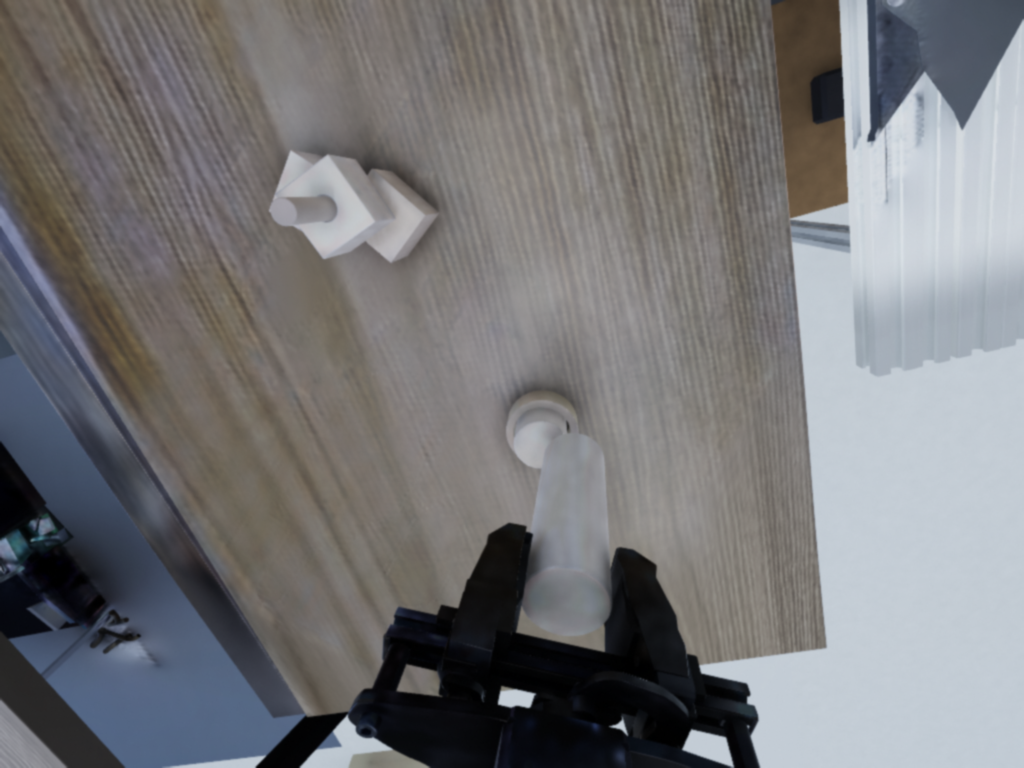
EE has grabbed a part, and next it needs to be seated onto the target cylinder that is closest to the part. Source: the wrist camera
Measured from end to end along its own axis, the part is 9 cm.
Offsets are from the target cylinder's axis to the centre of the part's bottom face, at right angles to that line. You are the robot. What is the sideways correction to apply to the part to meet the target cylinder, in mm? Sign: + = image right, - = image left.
-16.7 mm

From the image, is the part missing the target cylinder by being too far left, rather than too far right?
No

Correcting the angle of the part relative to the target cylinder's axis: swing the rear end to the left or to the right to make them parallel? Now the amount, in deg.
right, 4.0°

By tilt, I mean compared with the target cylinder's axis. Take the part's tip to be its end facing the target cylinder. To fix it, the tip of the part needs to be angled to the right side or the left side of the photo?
It needs to be angled to the left side.

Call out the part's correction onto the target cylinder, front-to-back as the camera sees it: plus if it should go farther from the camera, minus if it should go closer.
+2.4 mm

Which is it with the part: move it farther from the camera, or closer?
Move it farther from the camera, 2.4 mm.
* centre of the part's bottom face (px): (573,459)
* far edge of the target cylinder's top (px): (541,469)
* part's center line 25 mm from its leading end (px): (572,488)
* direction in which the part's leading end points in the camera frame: [0.15, -0.37, 0.92]
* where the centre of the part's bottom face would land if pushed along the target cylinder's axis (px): (572,441)
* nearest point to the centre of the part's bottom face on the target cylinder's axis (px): (539,463)
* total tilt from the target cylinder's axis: 4.0°
